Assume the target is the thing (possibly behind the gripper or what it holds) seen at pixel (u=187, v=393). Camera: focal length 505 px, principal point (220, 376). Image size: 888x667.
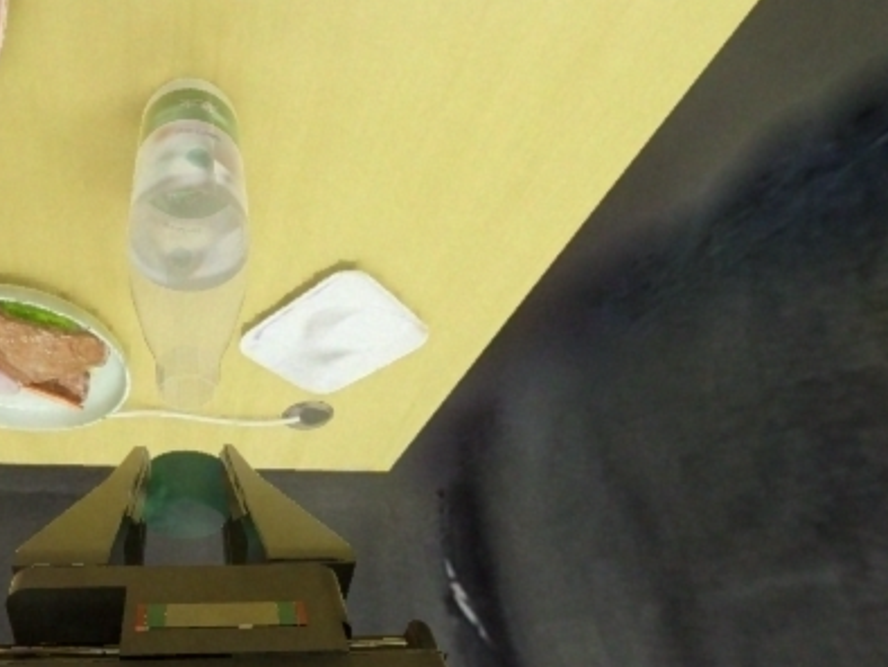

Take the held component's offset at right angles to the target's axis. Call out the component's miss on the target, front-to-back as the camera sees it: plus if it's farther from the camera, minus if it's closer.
+5.4 mm
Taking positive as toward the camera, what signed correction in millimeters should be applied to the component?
+5.4 mm
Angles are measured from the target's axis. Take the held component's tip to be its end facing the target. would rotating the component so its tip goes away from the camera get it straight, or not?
no
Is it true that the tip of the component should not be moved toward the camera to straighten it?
No
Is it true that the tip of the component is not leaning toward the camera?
Yes
